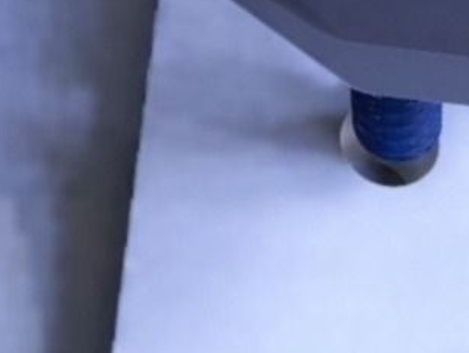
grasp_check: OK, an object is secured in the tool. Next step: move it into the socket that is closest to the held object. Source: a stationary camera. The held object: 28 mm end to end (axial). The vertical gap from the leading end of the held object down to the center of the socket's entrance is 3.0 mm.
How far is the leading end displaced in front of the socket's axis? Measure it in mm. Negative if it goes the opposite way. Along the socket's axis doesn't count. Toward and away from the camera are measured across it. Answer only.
-0.2
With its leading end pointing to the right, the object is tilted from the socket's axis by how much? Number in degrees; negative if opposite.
+10
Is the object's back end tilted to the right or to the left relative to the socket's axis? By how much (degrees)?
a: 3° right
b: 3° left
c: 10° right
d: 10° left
d
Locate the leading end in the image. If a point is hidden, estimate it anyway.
(397, 124)
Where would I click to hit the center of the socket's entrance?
(390, 140)
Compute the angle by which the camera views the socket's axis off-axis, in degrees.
28°
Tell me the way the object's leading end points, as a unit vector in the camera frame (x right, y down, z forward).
[0.07, 0.51, 0.86]
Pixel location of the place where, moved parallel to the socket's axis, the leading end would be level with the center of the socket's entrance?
(391, 138)
